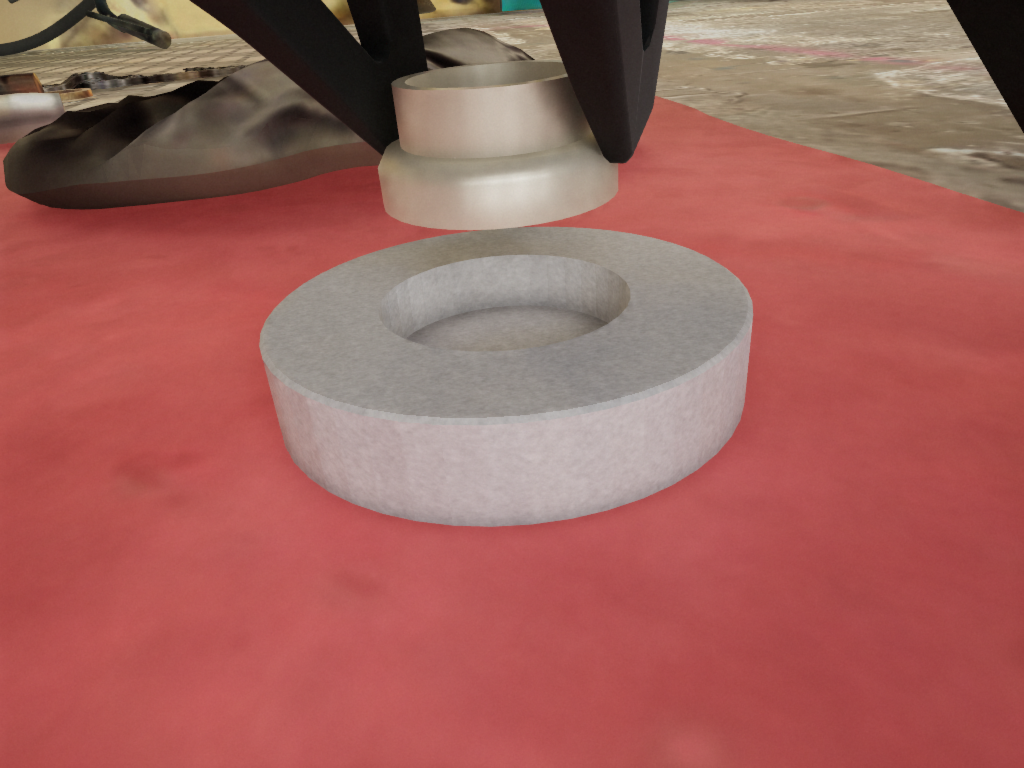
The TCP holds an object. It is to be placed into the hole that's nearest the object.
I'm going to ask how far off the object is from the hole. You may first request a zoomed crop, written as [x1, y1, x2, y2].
[300, 30, 790, 520]
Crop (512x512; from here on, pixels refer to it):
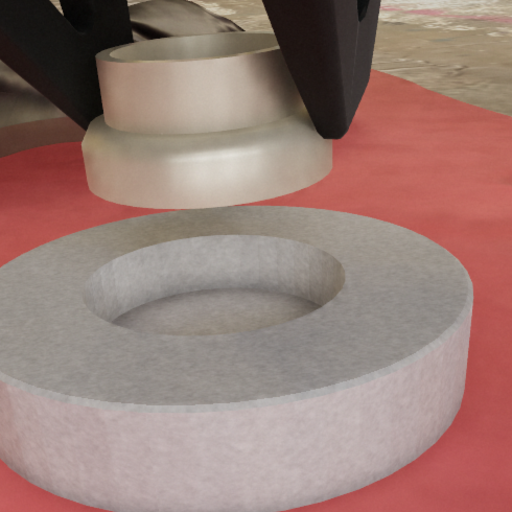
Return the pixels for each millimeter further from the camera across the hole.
2.3
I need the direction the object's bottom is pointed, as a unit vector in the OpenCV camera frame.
[0.08, 0.87, 0.50]
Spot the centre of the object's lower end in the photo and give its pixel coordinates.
[209, 169]
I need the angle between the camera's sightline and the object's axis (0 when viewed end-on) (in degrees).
75°
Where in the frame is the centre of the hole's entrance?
[213, 277]
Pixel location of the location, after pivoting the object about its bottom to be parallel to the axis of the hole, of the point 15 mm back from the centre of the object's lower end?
[202, 67]
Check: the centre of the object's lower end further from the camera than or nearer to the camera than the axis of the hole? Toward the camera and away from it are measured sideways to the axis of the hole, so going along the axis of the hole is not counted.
further
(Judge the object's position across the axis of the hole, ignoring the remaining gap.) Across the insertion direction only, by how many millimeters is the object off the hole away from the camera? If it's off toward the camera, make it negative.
+2.0 mm
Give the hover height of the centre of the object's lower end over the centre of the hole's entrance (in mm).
17.1 mm
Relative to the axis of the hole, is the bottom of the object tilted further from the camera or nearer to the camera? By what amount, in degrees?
further, 1°
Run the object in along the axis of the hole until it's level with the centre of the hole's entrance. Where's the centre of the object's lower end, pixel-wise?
[217, 272]
